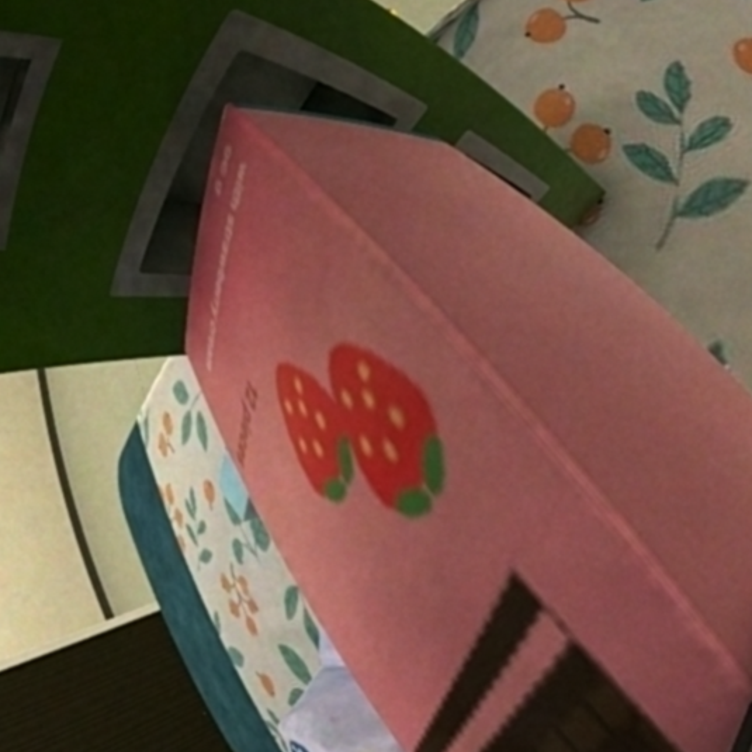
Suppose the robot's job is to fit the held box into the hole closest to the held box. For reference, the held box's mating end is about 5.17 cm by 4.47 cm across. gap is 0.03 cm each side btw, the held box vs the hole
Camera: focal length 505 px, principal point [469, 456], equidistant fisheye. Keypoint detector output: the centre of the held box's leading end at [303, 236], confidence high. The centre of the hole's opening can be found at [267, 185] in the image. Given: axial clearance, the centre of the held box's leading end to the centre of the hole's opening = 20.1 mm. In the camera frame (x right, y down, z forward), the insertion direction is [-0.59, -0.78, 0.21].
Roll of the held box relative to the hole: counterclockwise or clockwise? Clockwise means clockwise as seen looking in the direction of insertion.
counterclockwise
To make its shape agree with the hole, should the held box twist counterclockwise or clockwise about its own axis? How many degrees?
clockwise, 12.4°
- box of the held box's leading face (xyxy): [181, 100, 438, 350]
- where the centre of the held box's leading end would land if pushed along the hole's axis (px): [265, 187]
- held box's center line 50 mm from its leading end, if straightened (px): [450, 428]
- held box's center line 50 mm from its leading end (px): [442, 411]
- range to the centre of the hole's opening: 11.9 cm
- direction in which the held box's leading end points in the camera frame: [-0.58, -0.74, 0.35]
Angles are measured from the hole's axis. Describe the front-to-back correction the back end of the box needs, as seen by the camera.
Leaning away from the camera
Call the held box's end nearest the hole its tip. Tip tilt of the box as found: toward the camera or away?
As found, the tip is tilted 8.6° away from the camera.
